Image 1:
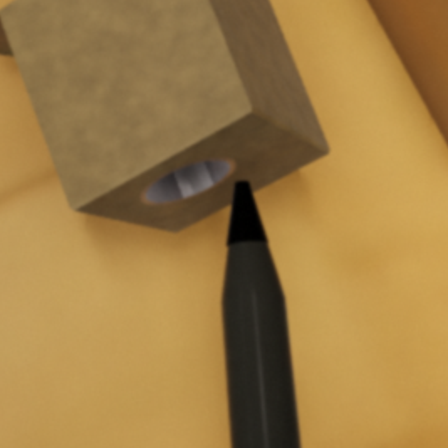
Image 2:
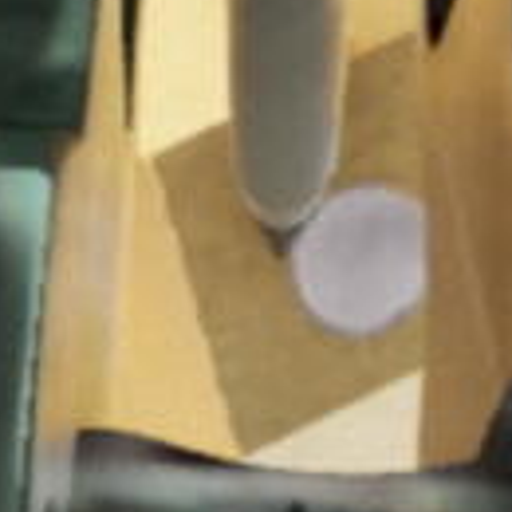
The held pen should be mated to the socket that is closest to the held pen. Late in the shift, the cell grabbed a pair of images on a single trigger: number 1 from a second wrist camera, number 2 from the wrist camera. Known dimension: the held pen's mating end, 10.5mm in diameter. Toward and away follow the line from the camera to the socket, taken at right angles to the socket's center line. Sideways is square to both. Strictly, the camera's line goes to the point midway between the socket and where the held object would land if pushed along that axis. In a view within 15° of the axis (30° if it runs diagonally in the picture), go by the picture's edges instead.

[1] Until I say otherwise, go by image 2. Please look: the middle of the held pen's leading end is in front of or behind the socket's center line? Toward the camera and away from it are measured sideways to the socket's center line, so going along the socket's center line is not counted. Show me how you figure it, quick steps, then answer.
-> Image 2: leading end at (281, 249), socket at (362, 257)
Image 1: leading end at (241, 182), socket at (188, 181)
Let g be the gap along the axis, d the offset away from image 2's camera, and s the offset to the right in image 2
s ≈ -6.3 mm
In image 2 it looks 5.0 mm out along the axis: 0.43 g + 0.9 d + 0.03 s = 5.0
In image 1 it looks 2.9 mm out along the axis: 0.95 g + 0.27 d + 0.18 s = 2.9
Solving: g = 3.0 mm, d = 4.3 mm
So: Behind

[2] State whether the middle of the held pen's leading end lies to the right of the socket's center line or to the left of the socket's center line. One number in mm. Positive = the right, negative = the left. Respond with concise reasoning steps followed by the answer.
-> Leading end at (281, 249), socket at (362, 257)
Gap along the axis ≈ 3.1 mm
Pushed straight in, it lands at (289, 261)
Its miss has a component of 64.9 px to the left
Scale that way ≈ 10.23 px/mm
Offset = 64.9 / 10.23 = 6.3 mm
So: -6.3

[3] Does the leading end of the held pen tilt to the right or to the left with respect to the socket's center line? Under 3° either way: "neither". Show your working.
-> Leading end at (281, 249)
30 mm back along its center line: (286, 88)
If it were straight, that would be at (193, 114)
The difference has a component of 93.1 px to the right
At about 11.34 px/mm, that's 93.1 / 11.34 = 8.2 mm
Its tail end leans asin(8.2 / 30) = 16° that way, so its leading end points to the left
So: Left
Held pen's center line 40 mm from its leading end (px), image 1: (264, 441)
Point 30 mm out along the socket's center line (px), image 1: (257, 361)
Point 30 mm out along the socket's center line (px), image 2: (284, 124)
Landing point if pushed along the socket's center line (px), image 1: (234, 164)

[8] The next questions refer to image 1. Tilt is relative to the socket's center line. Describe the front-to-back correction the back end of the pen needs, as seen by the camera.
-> Leaning toward the camera

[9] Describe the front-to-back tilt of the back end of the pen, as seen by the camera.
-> Leaning away from the camera
